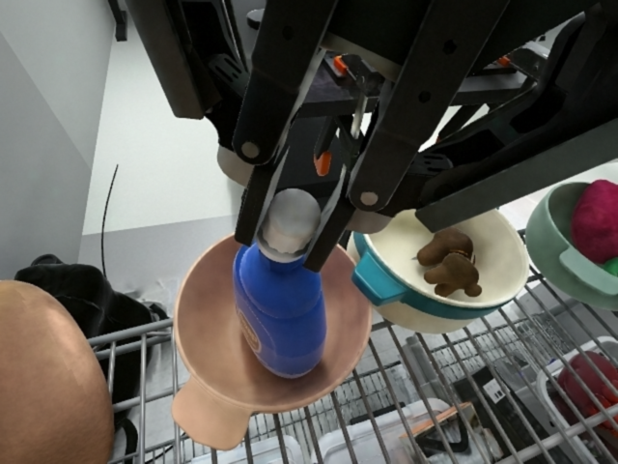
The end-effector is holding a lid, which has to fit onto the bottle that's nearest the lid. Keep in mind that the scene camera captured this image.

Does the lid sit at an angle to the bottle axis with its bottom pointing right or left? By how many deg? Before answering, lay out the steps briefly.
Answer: Bottom at (283,235)
20 mm back along its center line: (293,217)
If it were straight, that would be at (283,202)
The difference has a component of 9.4 px right
At about 2.7 px/mm, that's 9.4 / 2.7 = 3.5 mm
Its rear end leans asin(3.5 / 20) = 10° that way, so its bottom points left
Final answer: 10° left
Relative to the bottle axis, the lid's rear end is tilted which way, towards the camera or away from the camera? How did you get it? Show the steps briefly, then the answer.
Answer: Bottom at (283,235)
20 mm back along its center line: (293,217)
If it were straight, that would be at (283,202)
The difference has a component of 12.0 px towards the camera
At about 2.0 px/mm, that's 12.0 / 2.0 = 6.0 mm
Its rear end leans asin(6.0 / 20) = 17° that way, so its bottom points away from the camera
Final answer: Towards
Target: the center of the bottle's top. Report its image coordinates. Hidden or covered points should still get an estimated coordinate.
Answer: (280,244)
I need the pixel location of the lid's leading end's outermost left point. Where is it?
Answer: (254,233)
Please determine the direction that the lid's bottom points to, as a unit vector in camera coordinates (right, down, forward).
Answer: [-0.26, 0.34, 0.90]
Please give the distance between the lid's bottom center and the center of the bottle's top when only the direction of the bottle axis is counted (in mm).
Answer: 7.7
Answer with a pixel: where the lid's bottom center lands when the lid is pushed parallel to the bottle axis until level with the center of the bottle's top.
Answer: (283,245)
